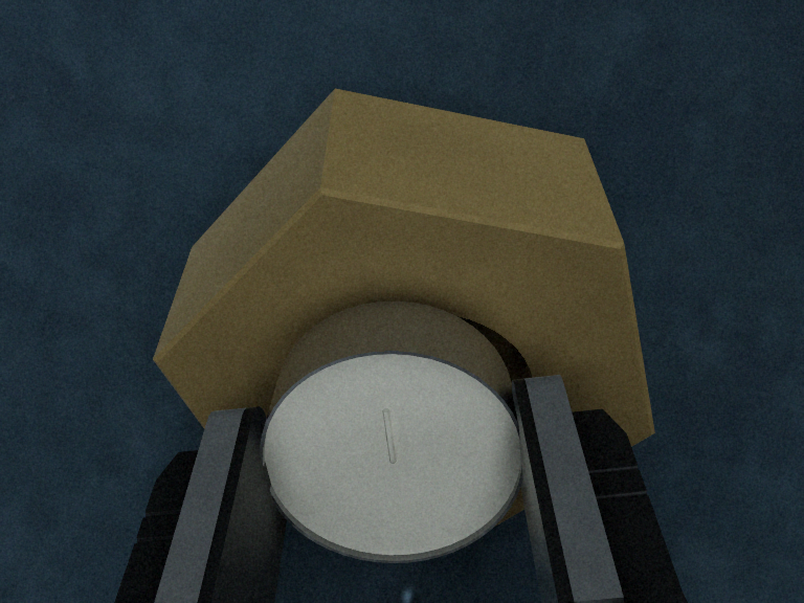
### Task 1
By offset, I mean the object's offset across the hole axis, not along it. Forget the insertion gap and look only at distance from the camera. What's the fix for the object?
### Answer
Move it away from the camera.
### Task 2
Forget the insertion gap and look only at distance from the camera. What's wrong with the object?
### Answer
Too close to the camera.
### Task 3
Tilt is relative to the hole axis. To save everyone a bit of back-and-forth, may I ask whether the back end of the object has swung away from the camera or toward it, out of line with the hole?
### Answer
Toward
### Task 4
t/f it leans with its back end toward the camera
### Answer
true
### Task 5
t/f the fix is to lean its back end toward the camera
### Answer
false
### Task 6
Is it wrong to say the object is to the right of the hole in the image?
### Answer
Yes
